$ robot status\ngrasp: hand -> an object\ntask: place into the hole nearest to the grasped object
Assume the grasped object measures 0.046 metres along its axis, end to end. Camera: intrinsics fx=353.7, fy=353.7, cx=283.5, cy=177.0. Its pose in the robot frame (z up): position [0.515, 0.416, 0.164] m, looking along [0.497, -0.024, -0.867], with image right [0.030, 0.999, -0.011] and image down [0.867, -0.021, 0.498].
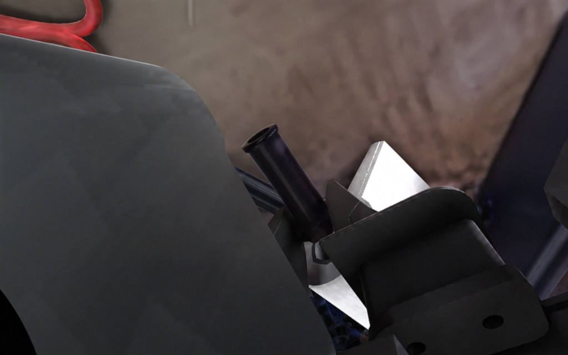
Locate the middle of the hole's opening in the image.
(332, 238)
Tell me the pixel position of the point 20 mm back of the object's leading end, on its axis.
(296, 190)
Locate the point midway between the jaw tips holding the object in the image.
(309, 206)
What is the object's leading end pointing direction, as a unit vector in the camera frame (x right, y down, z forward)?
[0.54, 0.78, 0.31]
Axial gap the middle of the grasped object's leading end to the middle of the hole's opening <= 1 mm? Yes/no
no
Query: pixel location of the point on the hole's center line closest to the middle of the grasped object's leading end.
(316, 226)
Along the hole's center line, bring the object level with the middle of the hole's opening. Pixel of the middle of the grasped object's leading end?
(338, 240)
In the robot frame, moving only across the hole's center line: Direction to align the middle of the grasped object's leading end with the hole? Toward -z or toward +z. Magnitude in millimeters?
4 mm -z
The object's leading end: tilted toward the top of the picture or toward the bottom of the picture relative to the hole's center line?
down
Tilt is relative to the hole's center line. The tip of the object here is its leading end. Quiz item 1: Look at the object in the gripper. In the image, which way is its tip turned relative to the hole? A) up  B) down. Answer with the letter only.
B
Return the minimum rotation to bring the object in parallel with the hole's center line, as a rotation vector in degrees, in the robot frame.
[-4, 5, 13]
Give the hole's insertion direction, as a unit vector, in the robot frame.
[0.71, 0.70, 0.00]
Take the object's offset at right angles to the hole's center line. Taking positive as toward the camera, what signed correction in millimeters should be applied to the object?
-5 mm
